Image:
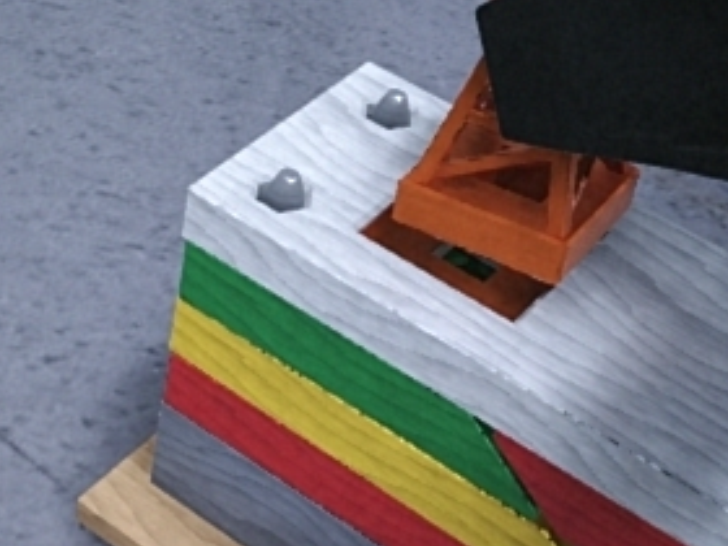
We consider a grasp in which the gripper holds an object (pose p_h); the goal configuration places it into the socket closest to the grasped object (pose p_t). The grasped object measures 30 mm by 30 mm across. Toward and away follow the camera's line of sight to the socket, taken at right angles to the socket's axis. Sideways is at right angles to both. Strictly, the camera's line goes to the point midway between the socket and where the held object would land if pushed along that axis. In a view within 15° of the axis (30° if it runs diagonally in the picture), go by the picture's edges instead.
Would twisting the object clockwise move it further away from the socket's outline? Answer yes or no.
No

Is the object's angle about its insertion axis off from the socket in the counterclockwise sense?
Yes.

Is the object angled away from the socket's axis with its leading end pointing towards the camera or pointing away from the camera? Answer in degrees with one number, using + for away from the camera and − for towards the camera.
-4.8

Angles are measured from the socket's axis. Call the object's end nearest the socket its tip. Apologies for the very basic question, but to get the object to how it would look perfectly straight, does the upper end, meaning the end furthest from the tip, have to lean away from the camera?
No

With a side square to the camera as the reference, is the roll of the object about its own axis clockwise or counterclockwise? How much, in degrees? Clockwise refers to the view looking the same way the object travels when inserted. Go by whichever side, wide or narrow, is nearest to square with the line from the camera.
18.8 degrees clockwise

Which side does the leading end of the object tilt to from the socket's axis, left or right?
right

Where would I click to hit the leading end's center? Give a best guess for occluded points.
(511, 215)

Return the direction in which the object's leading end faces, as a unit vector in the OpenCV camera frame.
[-0.05, 0.73, 0.68]

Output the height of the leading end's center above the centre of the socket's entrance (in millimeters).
4.6

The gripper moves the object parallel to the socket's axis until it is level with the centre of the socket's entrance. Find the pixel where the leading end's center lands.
(503, 237)

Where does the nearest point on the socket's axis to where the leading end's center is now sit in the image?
(488, 208)
